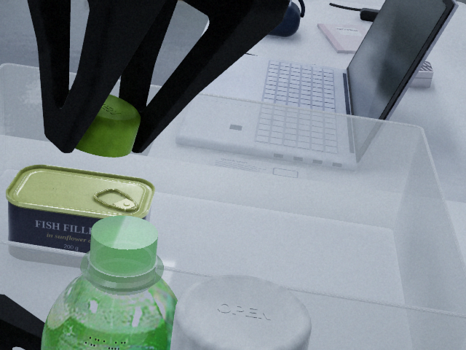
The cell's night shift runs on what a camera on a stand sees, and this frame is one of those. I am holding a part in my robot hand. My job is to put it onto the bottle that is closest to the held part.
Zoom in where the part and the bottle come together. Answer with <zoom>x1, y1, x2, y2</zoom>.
<zoom>0, 70, 230, 300</zoom>
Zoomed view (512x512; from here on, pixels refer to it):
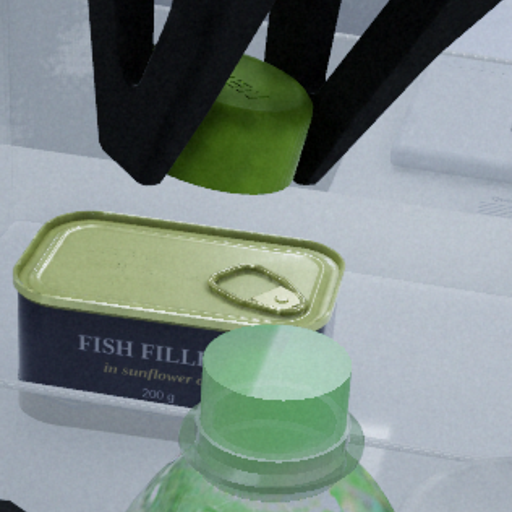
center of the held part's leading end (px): [205, 151]
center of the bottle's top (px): [278, 360]
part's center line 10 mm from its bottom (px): [222, 97]
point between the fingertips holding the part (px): [209, 167]
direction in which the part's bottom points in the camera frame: [-0.33, 0.87, 0.36]
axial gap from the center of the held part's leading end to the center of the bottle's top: 35.8 mm
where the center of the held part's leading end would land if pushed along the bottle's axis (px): [195, 339]
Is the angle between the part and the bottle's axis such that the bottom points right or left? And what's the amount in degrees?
13° left
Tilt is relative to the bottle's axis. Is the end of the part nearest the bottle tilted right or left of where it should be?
left
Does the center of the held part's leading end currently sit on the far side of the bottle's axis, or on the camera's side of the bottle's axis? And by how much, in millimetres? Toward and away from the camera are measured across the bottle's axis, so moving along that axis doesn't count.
5.8 mm to the far side
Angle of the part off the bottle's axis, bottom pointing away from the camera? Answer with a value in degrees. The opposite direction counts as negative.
-2
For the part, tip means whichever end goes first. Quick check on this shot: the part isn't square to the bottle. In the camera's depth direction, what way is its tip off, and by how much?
Toward the camera, 2°
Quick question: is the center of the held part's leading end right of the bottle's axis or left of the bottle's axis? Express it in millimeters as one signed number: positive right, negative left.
-14.4
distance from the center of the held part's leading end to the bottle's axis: 15.6 mm
